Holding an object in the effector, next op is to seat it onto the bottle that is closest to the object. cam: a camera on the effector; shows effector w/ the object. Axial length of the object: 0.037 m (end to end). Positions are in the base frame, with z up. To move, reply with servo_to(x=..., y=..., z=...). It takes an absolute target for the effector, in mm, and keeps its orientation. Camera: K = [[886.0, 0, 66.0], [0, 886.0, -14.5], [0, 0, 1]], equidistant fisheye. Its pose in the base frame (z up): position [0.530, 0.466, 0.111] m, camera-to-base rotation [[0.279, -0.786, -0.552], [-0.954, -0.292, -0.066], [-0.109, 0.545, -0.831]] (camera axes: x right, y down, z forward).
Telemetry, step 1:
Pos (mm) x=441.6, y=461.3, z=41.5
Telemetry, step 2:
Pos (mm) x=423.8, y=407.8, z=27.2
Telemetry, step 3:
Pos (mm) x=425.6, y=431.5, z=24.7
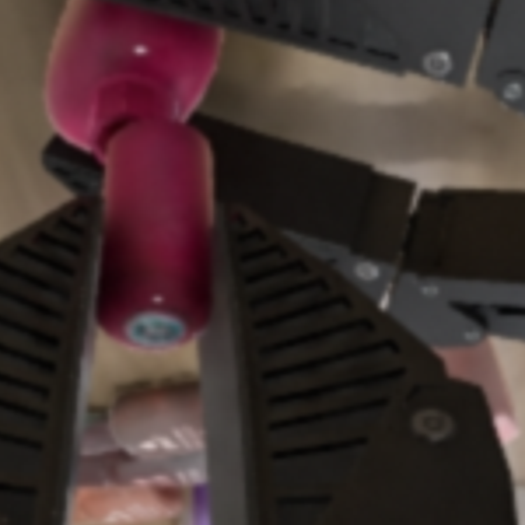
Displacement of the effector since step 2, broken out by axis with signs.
x=1.8, y=23.7, z=-2.5
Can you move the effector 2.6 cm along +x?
servo_to(x=451.6, y=431.5, z=24.7)
